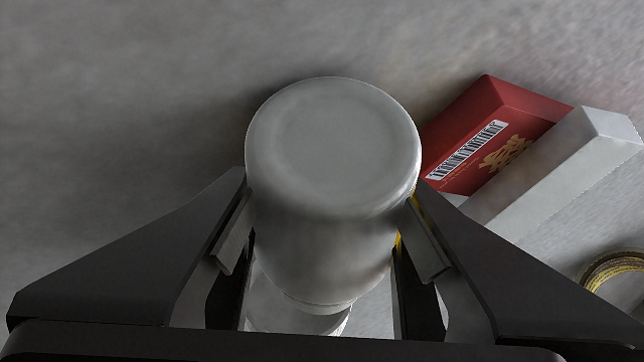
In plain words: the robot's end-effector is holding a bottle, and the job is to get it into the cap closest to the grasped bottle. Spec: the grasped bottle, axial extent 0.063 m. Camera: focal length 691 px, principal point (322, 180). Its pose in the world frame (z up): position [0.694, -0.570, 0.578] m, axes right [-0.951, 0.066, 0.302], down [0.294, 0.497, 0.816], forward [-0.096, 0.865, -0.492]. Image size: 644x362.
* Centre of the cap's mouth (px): (297, 288)
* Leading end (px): (321, 272)
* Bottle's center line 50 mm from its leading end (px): (330, 174)
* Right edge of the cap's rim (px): (349, 292)
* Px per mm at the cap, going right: 3.5
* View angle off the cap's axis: 23 deg
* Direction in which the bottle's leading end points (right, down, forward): [-0.04, 0.54, 0.84]
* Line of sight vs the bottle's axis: 25 deg
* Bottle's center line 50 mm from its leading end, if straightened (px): (331, 177)
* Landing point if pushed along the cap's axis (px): (320, 282)
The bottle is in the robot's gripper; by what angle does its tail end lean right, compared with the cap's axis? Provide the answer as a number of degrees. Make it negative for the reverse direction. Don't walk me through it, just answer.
0
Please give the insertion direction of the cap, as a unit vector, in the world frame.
[0.12, 0.99, 0.00]
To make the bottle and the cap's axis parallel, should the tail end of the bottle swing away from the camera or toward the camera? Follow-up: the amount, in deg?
Toward, 1 deg
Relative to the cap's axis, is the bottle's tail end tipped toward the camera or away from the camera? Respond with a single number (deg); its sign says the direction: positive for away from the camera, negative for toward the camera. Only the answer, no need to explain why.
1
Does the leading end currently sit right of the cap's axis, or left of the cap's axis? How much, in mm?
Right, 6.4 mm
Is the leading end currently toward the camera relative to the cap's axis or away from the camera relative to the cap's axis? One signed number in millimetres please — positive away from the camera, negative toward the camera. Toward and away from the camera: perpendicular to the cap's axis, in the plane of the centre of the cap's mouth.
2.5
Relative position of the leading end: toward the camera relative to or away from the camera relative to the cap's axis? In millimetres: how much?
Away, 2.5 mm
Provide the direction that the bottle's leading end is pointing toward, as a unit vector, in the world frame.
[0.12, 0.99, 0.01]
